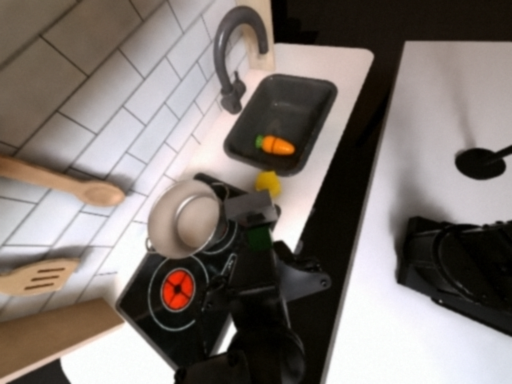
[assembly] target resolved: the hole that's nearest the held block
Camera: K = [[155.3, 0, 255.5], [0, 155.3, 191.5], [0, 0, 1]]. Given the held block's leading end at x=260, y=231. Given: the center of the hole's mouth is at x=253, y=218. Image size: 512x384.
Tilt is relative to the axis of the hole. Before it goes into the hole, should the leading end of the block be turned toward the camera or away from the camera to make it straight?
toward

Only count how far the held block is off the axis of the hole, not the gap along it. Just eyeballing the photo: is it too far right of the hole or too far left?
It's too far right.

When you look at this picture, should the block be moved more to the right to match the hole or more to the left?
left

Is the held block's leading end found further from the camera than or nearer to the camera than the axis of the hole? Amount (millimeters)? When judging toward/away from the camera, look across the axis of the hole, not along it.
Can't tell exactly from this view: somewhere between 13.0 mm nearer and 13.0 mm further. I'd look again from closer, or from another side.

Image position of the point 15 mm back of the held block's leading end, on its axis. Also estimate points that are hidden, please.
x=262, y=243

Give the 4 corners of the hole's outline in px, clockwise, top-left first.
x=239, y=218, x=261, y=212, x=266, y=218, x=247, y=223

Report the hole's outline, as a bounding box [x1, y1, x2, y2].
[239, 212, 266, 223]

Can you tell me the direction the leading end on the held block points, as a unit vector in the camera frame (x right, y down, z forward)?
[-0.20, -0.87, 0.45]

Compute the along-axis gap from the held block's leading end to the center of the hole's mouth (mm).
19.6 mm

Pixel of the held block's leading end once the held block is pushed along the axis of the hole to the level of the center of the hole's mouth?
x=257, y=216
